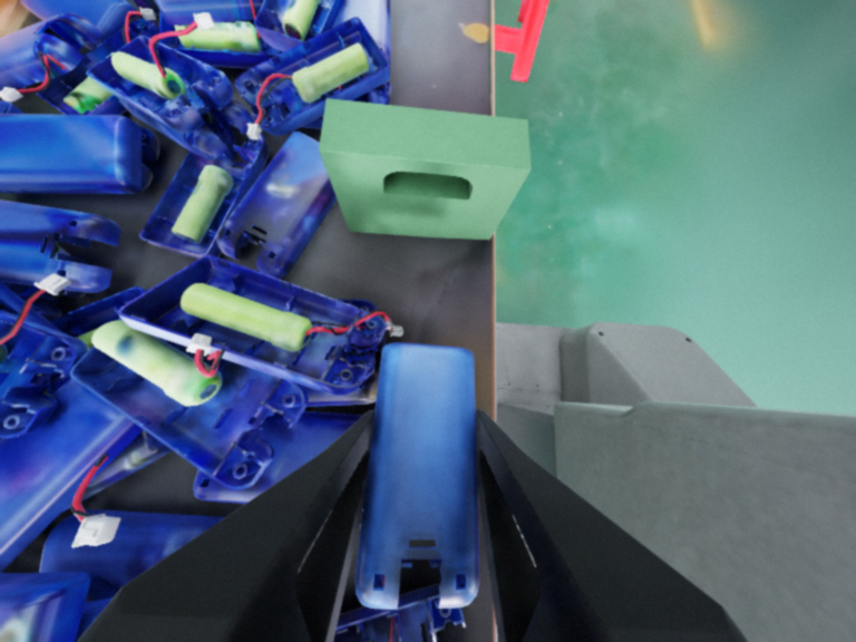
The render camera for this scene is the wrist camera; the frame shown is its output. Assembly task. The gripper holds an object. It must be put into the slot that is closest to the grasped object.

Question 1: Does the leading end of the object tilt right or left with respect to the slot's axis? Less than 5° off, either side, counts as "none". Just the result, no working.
none

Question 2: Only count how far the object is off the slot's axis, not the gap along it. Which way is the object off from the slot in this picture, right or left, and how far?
Right, 2.7 mm

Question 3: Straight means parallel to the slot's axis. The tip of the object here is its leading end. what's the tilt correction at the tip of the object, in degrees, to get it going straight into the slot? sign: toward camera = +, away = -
+10°

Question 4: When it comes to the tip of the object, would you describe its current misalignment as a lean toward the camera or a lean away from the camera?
Away

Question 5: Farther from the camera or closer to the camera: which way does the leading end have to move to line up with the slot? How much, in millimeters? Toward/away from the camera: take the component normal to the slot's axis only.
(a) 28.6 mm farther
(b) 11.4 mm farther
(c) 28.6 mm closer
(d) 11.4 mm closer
d

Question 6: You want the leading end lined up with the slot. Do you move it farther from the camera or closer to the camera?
Closer

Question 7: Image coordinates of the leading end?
(429,347)

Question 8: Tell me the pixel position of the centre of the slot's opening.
(428,185)

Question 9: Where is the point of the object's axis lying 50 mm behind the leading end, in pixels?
(423,471)

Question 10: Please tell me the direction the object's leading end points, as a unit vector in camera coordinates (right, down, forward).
[0.04, -0.91, 0.40]

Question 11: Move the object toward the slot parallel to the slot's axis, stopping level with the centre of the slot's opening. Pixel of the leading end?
(433,201)
